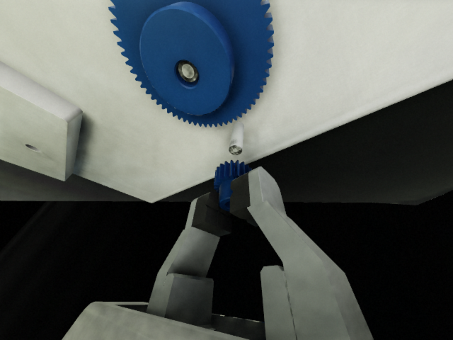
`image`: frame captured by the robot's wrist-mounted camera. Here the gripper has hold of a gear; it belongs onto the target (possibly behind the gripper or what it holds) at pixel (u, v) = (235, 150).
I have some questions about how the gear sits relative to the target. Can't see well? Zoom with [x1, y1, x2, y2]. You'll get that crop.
[200, 110, 300, 210]
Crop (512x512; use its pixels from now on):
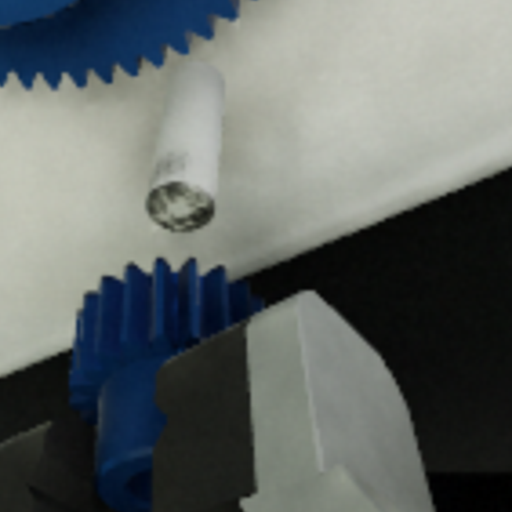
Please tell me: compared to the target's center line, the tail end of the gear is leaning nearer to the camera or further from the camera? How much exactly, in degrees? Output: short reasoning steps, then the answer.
If it were straight, the gear would be seen about 56° from end-on
It's seen about 50° from end-on
Its tail end leans 56 - 50 = 6° nearer to the camera, so its leading end points further from the camera
=> 6 degrees nearer
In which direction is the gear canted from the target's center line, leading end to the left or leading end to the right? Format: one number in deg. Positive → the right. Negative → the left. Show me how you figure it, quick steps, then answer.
Leading end at (171, 324)
10 mm back along its center line: (171, 396)
If it were straight, that would be at (162, 401)
The difference has a component of 9.0 px to the right
At about 9.46 px/mm, that's 9.0 / 9.46 = 1.0 mm
Its tail end leans asin(1.0 / 10) = 6° that way, so its leading end points to the left
=> -6
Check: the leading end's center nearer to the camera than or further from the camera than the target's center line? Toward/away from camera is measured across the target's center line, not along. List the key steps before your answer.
Leading end at (171, 324), target at (179, 210)
Gap along the axis ≈ 8.9 mm
Pushed straight on, it lands at (179, 264)
Its miss has a component of 52.8 px further from the camera
Scale that way ≈ 5.66 px/mm
Offset = 52.8 / 5.66 = 9.3 mm
=> further
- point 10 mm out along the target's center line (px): (170, 281)
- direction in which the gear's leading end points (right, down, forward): [0.03, -0.75, 0.66]
